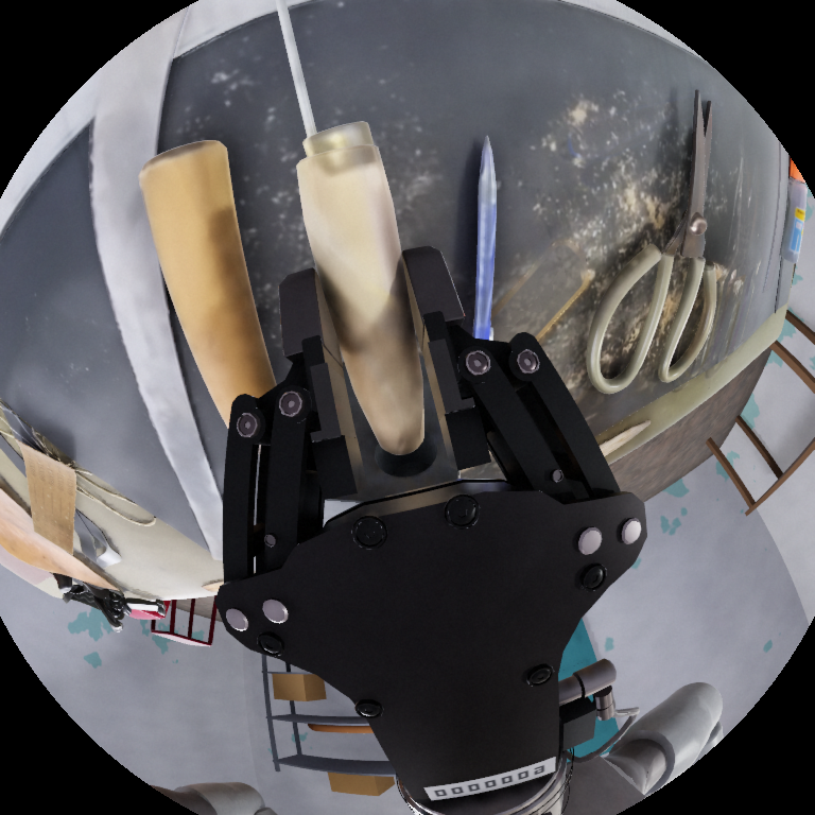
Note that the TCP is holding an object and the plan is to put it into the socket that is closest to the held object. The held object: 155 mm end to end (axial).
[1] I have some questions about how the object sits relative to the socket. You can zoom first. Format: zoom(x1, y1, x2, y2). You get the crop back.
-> zoom(240, 270, 540, 570)
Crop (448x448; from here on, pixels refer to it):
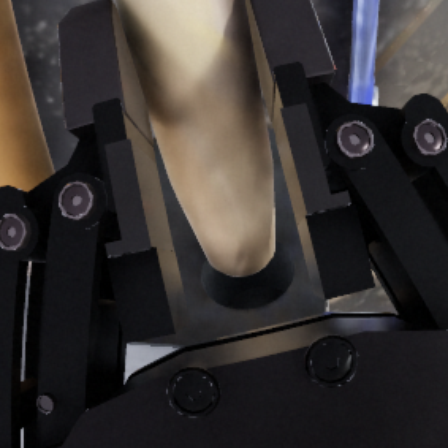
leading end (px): (243, 256)
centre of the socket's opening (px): (247, 270)
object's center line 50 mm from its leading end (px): (192, 62)
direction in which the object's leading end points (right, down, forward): [0.16, 0.71, 0.69]
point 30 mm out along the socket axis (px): (223, 174)
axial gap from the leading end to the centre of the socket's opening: 0.0028 m
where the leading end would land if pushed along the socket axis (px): (244, 263)
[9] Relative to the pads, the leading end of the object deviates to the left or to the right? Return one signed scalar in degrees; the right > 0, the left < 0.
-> +1
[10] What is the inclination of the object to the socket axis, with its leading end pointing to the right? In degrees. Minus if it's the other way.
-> 0
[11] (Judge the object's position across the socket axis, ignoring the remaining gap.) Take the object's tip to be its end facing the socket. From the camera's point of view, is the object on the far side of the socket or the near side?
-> The far side
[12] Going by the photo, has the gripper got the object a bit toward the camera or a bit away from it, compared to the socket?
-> A bit away from the camera, 2.2 mm.
